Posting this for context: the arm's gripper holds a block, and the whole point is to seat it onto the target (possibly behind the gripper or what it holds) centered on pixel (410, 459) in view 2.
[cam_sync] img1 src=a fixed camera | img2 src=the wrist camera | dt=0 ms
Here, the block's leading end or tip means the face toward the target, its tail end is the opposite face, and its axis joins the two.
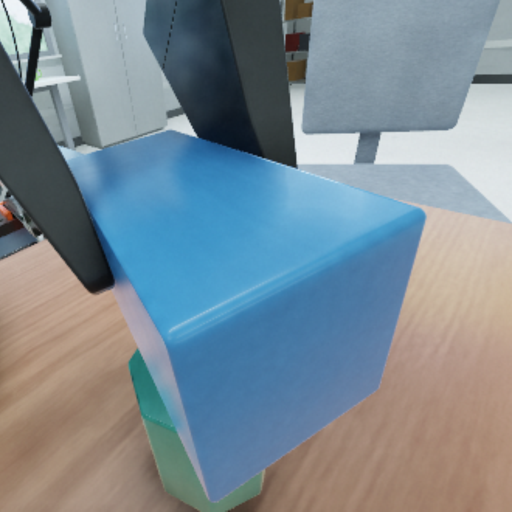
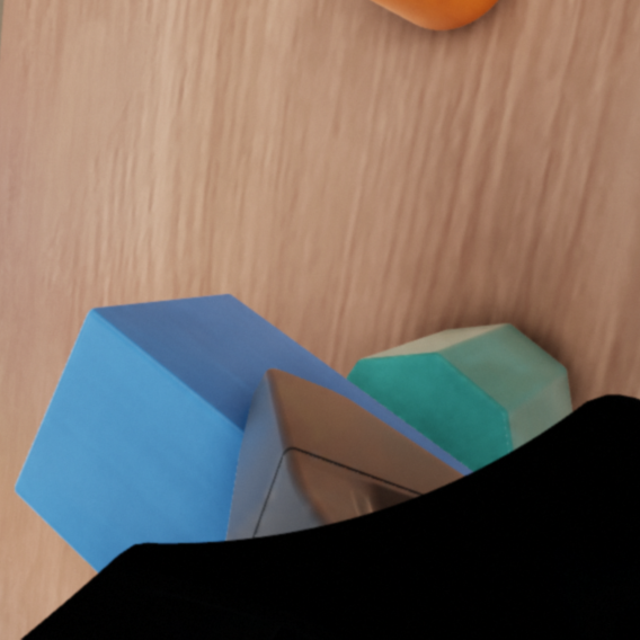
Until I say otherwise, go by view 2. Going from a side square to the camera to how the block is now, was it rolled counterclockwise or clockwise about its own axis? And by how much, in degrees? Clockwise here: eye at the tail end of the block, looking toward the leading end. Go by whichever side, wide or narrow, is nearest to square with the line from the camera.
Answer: 23.5° counterclockwise
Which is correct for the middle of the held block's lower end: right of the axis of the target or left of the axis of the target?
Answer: Left
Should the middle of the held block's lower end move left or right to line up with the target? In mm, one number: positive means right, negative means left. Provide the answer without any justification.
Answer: +2
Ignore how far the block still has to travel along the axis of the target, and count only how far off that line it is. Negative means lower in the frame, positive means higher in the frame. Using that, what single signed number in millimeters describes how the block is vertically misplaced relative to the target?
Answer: +2 mm
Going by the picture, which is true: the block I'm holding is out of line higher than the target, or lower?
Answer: higher
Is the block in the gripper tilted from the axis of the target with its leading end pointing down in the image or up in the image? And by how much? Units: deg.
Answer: 1.6° down
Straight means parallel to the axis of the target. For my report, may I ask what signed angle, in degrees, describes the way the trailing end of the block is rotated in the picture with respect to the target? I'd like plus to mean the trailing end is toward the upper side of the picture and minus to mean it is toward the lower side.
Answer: +1.6°
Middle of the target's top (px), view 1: (200, 360)
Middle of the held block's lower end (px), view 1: (195, 306)
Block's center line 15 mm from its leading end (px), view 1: (184, 247)
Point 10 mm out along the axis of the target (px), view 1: (197, 333)
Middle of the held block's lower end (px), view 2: (339, 483)
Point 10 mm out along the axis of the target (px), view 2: (384, 476)
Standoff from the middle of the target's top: 21 mm
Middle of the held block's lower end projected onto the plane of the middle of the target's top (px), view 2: (401, 445)
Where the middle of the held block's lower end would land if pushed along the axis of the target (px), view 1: (202, 369)
